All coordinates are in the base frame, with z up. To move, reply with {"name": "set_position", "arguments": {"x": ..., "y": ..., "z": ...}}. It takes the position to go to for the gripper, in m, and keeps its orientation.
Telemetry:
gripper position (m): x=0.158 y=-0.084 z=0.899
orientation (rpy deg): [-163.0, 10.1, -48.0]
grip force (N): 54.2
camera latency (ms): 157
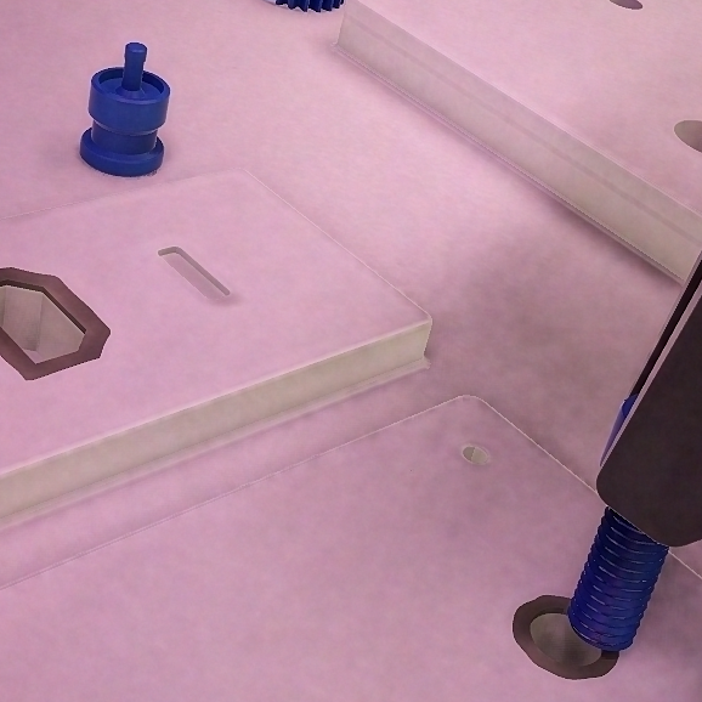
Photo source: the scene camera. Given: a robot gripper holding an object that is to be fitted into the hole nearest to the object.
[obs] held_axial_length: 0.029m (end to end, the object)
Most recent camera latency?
157 ms

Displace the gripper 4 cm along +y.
{"name": "set_position", "arguments": {"x": 0.158, "y": -0.044, "z": 0.899}}
